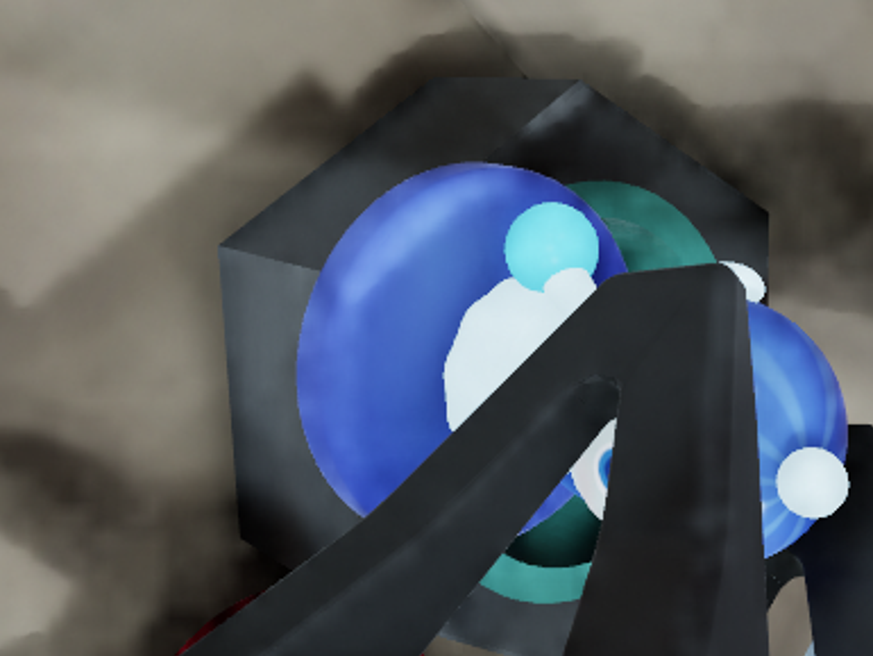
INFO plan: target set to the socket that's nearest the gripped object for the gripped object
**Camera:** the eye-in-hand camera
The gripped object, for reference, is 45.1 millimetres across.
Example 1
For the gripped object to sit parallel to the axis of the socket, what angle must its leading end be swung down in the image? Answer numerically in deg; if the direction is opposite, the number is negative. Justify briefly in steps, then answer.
Leading end at [464, 352]
50 mm back along its center line: [787, 455]
If it were straight, that would be at [788, 449]
The difference has a component of 6.8 px down in the image
At about 11.19 px/mm, that's 6.8 / 11.19 = 0.6 mm
Its tail end leans asin(0.6 / 50) = 1° that way, so its leading end points up in the image
Final answer: 1
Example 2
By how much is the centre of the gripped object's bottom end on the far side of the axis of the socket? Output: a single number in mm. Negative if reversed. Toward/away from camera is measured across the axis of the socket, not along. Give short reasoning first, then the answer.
Leading end at [464, 352], socket at [588, 395]
Gap along the axis ≈ 2.3 mm
Pushed straight in, it lands at [453, 349]
Its miss has a component of 142.6 px towards the camera
Scale that way ≈ 6.09 px/mm
Offset = 142.6 / 6.09 = 23.4 mm
Final answer: -23.4
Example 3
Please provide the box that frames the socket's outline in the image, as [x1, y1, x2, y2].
[442, 218, 712, 567]
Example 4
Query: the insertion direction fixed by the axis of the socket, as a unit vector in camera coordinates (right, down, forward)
[-0.62, -0.15, 0.77]
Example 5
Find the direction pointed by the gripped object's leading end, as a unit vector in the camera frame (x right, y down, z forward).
[-0.61, -0.16, 0.77]
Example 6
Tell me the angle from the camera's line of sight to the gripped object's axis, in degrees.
37°
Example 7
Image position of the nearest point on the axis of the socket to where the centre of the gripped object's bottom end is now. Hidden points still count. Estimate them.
[600, 398]
